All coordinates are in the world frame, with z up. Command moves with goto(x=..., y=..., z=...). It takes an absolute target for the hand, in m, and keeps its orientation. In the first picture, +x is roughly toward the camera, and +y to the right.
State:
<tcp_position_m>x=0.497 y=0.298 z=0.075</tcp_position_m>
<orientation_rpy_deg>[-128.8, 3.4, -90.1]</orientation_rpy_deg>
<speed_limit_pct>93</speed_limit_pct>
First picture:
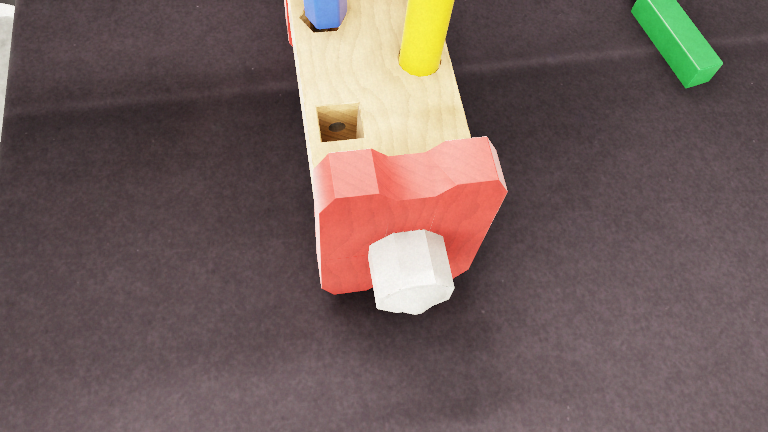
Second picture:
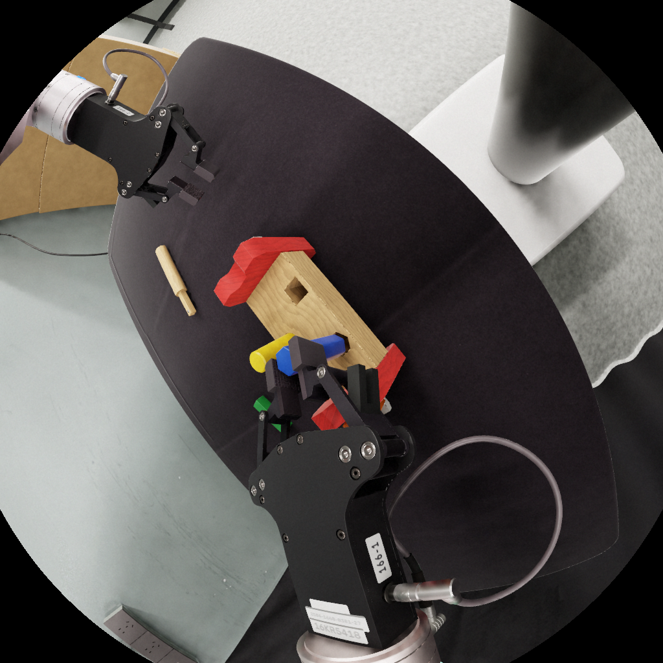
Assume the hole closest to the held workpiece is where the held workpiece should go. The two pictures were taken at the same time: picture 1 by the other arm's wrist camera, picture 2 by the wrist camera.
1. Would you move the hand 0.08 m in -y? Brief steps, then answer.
Now at x=0.497 y=0.298 z=0.075
Move by x=0.000 y=-0.080 z=0.000
x: 0.497 + 0.000 = 0.497
y: 0.298 - 0.080 = 0.218
z: 0.075 + 0.000 = 0.075
So: goto(x=0.497, y=0.218, z=0.075)
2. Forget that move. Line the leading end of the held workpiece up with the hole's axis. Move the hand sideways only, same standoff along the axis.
goto(x=0.497, y=0.297, z=0.075)
